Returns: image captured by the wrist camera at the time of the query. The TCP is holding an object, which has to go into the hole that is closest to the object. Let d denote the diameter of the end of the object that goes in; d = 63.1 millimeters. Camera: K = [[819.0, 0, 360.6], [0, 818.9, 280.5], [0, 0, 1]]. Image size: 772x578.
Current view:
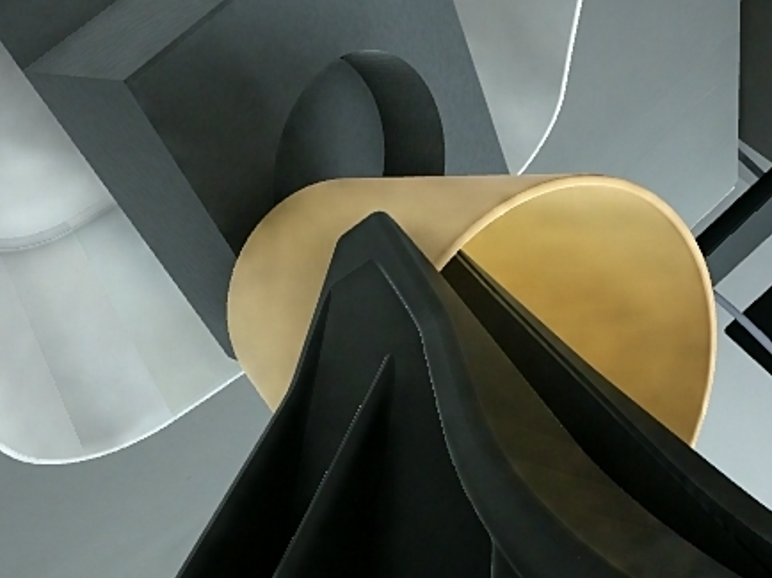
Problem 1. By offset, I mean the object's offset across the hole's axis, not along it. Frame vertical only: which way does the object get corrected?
Toward the top

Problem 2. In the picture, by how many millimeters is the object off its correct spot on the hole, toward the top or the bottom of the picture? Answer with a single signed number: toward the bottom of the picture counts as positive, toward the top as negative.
+31 mm

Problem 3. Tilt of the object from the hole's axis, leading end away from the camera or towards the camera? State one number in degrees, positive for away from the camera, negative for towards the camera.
15

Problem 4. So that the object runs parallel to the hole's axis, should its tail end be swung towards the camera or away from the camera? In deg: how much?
15° away

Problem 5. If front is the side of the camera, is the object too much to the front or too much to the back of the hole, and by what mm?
Too much to the front, 15 mm.

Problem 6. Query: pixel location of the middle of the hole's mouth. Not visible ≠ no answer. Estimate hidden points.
[367, 176]

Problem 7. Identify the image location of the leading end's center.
[336, 296]

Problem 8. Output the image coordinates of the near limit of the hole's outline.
[277, 147]

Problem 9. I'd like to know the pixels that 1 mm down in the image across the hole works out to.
3.8

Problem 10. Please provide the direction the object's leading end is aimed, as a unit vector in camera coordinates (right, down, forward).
[-0.51, -0.22, 0.83]

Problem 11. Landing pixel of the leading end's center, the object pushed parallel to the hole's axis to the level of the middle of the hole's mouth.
[300, 284]
